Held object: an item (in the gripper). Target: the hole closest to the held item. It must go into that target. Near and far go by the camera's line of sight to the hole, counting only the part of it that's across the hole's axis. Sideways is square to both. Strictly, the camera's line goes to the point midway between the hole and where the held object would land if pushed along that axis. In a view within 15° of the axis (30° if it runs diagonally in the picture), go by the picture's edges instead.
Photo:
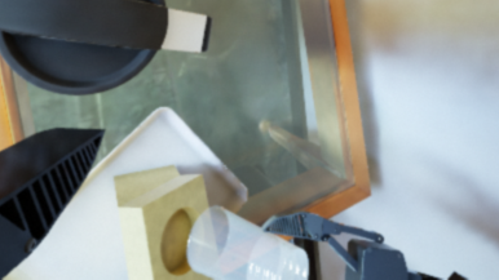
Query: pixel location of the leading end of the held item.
(209, 237)

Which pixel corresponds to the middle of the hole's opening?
(183, 239)

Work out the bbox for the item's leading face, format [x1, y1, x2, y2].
[186, 205, 229, 272]

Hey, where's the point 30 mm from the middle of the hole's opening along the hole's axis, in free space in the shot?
(201, 241)

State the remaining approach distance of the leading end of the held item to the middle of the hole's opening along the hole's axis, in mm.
35.1 mm

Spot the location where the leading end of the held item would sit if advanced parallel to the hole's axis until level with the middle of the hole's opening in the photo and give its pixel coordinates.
(188, 236)

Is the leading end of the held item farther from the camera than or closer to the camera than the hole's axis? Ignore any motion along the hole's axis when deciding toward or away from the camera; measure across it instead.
Farther

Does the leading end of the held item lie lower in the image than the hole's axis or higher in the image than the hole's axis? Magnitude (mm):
3.8 mm higher

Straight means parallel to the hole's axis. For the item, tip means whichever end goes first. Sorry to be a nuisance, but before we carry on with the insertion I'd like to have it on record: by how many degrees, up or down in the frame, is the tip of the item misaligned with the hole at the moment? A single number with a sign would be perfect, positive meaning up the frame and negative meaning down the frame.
+12.9°

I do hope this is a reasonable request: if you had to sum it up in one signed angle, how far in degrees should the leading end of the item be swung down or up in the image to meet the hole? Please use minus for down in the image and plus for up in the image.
-12.9°
